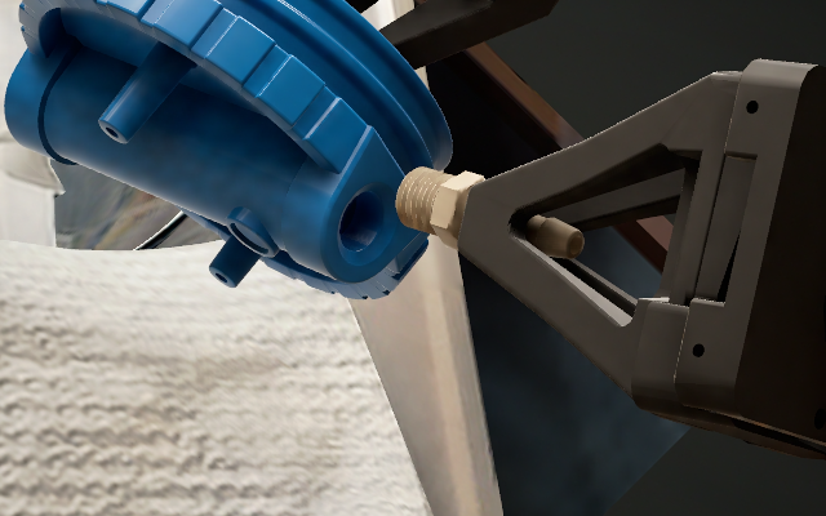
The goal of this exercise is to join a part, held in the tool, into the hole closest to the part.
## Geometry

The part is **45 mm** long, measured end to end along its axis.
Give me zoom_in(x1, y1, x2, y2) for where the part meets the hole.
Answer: zoom_in(280, 10, 580, 310)
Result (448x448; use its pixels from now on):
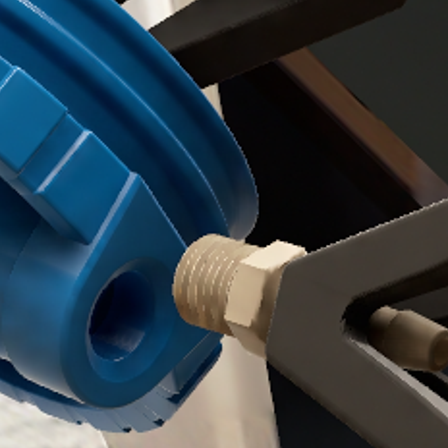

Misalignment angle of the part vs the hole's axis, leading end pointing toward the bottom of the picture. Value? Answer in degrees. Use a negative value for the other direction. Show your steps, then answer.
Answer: Leading end at (201, 278)
30 mm back along its center line: (362, 327)
If it were straight, that would be at (357, 340)
The difference has a component of 14.2 px toward the top of the picture
At about 7.18 px/mm, that's 14.2 / 7.18 = 2.0 mm
Its rear end leans asin(2.0 / 30) = 4° that way, so its leading end points toward the bottom of the picture
So: 4

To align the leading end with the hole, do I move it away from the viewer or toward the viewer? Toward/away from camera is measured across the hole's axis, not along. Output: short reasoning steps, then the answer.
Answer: Leading end at (201, 278), hole at (131, 319)
Gap along the axis ≈ 14.6 mm
Pushed straight in, it lands at (129, 250)
Its miss has a component of 28.5 px toward the viewer
Scale that way ≈ 4.41 px/mm
Offset = 28.5 / 4.41 = 6.5 mm
So: Away
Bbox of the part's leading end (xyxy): [170, 233, 232, 324]
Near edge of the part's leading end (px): (174, 267)
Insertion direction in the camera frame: [-0.72, -0.30, 0.63]
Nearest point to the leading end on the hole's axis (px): (203, 349)
